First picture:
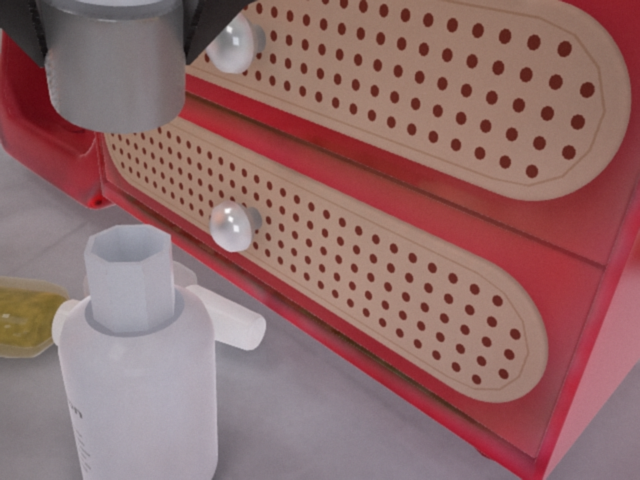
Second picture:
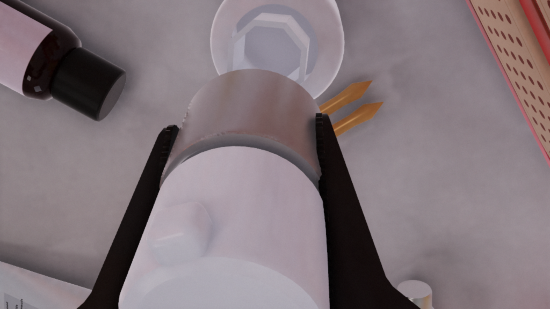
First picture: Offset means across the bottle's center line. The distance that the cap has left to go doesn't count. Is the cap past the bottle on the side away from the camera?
No

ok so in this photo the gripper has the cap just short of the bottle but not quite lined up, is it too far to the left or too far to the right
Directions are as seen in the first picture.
too far to the right

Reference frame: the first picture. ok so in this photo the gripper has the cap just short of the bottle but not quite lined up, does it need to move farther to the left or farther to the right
farther to the left

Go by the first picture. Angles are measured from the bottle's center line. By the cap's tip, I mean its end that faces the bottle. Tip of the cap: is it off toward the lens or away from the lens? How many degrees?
Away from the lens, 14°

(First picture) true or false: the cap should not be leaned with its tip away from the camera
true

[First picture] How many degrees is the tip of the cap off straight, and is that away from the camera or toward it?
14°, away from the camera
